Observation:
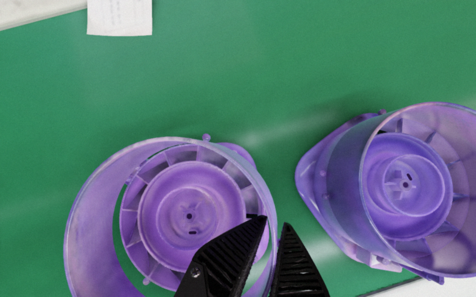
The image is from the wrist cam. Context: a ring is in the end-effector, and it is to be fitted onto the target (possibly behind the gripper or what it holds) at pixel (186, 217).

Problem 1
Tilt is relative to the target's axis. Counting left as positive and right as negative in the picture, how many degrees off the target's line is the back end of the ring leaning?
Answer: 3.7°
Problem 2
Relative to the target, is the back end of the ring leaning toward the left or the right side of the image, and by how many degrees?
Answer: Toward the left side, 3.7 degrees
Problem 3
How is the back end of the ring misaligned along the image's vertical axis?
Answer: Tilted down
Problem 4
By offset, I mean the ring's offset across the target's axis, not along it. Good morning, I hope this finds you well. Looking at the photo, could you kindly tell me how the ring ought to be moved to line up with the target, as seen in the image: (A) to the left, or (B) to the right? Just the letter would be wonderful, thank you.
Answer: A
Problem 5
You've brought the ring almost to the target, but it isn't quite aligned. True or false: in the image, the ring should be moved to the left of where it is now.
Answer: True
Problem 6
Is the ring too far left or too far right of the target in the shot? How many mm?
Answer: Right, 6 mm
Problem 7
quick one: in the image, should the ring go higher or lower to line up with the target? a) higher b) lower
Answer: a
